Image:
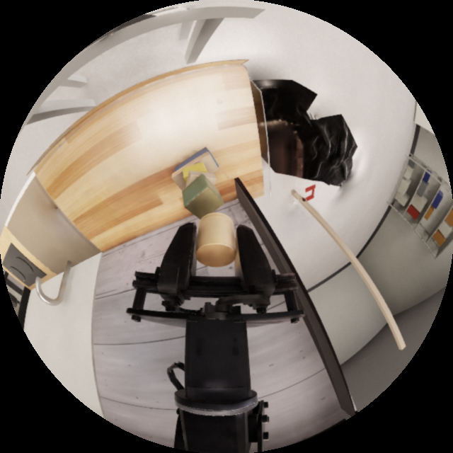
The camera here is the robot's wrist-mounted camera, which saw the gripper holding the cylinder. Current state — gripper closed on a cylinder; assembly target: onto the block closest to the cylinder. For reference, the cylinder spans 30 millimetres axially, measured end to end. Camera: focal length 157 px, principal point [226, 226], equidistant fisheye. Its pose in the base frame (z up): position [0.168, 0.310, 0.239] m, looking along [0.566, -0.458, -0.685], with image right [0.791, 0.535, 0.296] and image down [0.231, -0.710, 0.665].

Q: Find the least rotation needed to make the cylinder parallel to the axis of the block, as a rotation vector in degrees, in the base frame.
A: [-9, 13, 0]
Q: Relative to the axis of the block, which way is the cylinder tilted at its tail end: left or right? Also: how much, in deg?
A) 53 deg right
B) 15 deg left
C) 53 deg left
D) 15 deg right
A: B
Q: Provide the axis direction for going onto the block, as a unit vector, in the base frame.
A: [0.00, 0.00, -1.00]
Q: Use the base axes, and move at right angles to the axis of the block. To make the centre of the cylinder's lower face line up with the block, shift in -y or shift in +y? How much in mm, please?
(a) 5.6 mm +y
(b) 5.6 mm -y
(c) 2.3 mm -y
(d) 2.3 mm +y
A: c
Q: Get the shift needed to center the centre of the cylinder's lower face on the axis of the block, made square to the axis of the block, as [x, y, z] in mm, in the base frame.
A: [-2.5, -2.3, 0.0]
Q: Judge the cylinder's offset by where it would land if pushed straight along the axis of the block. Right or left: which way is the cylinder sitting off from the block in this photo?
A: right
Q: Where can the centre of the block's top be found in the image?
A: [204, 205]
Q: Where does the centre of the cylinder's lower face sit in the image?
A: [216, 225]
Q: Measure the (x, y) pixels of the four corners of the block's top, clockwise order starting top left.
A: [183, 207], [208, 186], [225, 203], [202, 221]
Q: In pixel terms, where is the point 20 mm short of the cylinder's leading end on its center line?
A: [215, 245]
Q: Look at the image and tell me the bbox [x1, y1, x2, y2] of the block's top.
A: [183, 186, 225, 221]
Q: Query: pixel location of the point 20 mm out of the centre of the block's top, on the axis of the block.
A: [209, 218]
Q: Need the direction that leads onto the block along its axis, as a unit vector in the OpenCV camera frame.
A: [-0.30, -0.67, 0.69]
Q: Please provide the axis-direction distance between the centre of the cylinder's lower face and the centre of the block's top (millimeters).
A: 30.8 mm
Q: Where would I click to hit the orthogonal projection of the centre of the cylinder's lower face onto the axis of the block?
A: [212, 226]
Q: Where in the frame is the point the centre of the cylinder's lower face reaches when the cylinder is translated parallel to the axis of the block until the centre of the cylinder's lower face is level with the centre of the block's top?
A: [208, 204]
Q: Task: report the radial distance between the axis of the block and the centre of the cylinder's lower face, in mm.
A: 3.3 mm
